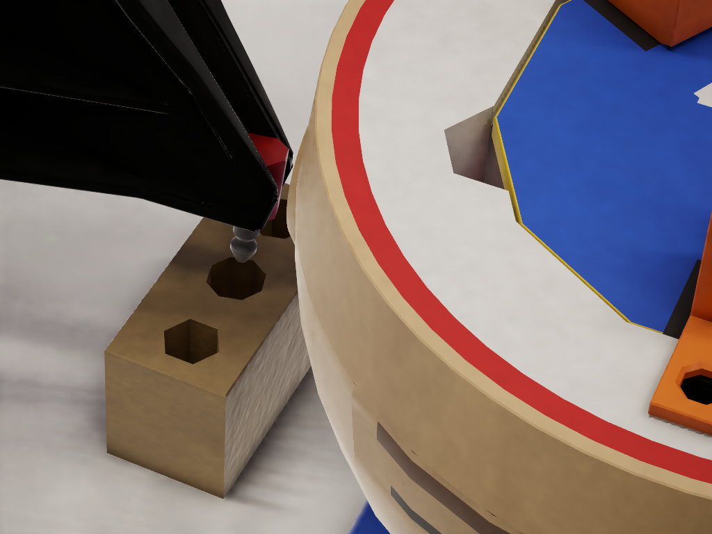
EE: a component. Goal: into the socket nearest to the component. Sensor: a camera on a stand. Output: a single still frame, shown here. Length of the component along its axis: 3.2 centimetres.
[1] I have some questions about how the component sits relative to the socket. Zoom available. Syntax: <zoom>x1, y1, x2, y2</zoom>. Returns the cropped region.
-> <zoom>120, 90, 380, 350</zoom>
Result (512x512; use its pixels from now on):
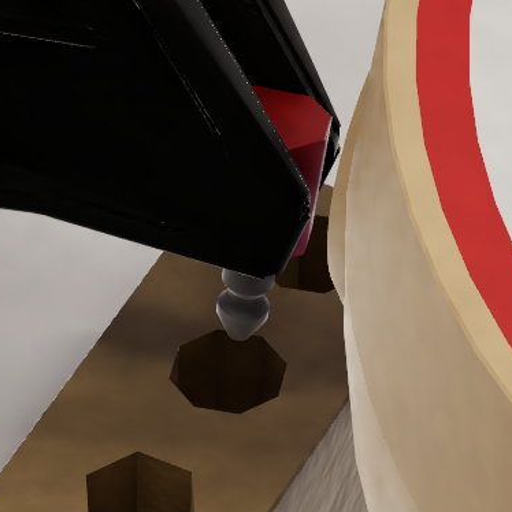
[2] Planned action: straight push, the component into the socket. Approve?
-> Not yet. Swing the component's top 7 deg left and 8 deg to the near side, pivoting on its bottom. Shift the component 1.0 mm left and 5.8 mm to the far side. Then guide it straight in.
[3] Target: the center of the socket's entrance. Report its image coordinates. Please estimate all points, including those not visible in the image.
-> (228, 371)
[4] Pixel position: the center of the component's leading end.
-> (238, 336)
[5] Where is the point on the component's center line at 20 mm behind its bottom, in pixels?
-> (262, 197)
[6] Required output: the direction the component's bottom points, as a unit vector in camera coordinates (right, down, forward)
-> [-0.16, 0.78, 0.60]
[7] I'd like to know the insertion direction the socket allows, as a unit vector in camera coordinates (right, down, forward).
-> [-0.05, 0.70, 0.71]
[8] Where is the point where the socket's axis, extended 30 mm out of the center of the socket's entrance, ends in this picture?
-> (233, 187)
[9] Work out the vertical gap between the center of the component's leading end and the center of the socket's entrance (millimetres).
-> 11.9 mm
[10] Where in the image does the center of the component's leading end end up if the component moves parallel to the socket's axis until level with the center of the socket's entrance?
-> (236, 407)
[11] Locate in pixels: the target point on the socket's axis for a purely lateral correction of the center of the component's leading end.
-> (230, 300)
